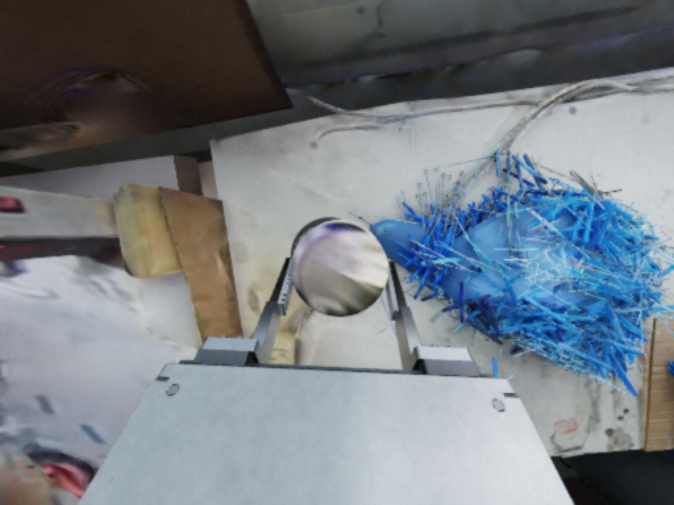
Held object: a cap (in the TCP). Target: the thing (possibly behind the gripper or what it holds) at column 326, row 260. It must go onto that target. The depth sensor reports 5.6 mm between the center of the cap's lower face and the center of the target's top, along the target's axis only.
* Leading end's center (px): (340,262)
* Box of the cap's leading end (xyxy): [297, 219, 383, 302]
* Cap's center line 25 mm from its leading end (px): (338,271)
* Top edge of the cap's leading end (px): (340,219)
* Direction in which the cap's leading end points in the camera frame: [0.05, -0.22, 0.97]
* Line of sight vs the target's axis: 8 deg
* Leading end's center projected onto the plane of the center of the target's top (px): (340,261)

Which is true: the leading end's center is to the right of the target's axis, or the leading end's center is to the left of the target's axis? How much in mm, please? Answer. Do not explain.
Right, 11.0 mm

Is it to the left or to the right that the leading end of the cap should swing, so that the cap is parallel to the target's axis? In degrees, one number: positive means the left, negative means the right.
1

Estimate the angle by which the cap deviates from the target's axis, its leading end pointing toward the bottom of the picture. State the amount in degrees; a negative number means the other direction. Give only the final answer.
-8

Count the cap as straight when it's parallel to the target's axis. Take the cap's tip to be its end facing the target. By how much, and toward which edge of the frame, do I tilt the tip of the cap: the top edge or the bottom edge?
8° toward the bottom edge
